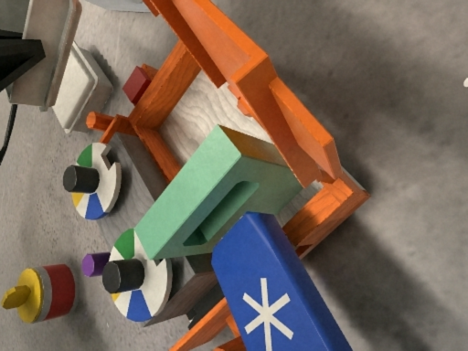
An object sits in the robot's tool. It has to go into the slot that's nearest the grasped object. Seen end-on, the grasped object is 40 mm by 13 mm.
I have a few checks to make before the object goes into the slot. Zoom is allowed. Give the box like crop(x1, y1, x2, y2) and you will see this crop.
crop(120, 101, 370, 351)
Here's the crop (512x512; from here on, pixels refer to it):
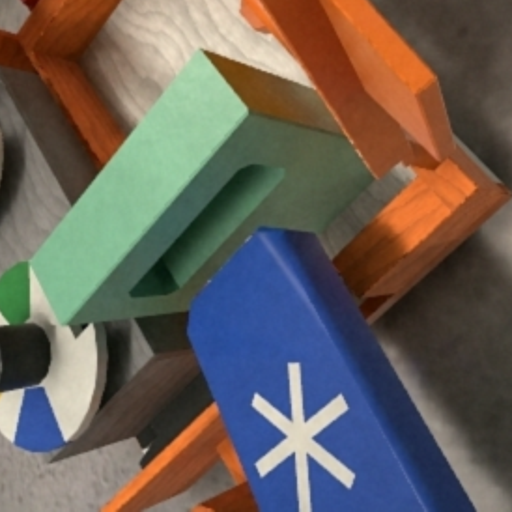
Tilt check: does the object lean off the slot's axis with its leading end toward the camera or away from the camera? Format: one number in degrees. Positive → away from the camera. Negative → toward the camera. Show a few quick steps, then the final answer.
If it were straight, the object would be seen about 69° from end-on
It's seen about 64° from end-on
Its rear end leans 69 - 64 = 5° toward the camera, so its leading end points away from the camera
=> 5
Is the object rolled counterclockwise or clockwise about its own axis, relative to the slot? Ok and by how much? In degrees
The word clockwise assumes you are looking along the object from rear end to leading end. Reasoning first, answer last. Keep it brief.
Across its leading end, its midline runs from x=202, y=302 to x=277, y=223
Matched to the slot, that would run from x=197, y=302 to x=282, y=224
So it's rolled about 7° counterclockwise
=> Counterclockwise, 7 deg
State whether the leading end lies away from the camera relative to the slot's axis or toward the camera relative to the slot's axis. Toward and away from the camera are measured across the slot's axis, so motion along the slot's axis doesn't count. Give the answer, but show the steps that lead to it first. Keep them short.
Leading end at x=238, y=264, slot at x=206, y=234
Gap along the axis ≈ 7.5 mm
Pushed straight in, it lands at x=221, y=240
Its miss has a component of 13.2 px away from the camera
Scale that way ≈ 1.69 px/mm
Offset = 13.2 / 1.69 = 7.8 mm
=> Away
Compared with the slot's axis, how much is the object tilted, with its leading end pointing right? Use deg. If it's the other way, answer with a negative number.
7
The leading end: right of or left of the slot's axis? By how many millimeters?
Right, 2.2 mm
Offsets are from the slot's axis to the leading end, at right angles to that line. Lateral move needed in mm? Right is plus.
-2.2 mm
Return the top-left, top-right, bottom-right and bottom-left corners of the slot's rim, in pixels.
x=245, y=162, x=291, y=169, x=174, y=294, x=122, y=298
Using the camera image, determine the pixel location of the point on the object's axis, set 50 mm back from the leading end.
x=339, y=471
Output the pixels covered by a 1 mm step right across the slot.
4.3
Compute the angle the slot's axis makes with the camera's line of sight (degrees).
66 deg
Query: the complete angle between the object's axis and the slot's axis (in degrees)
10 deg
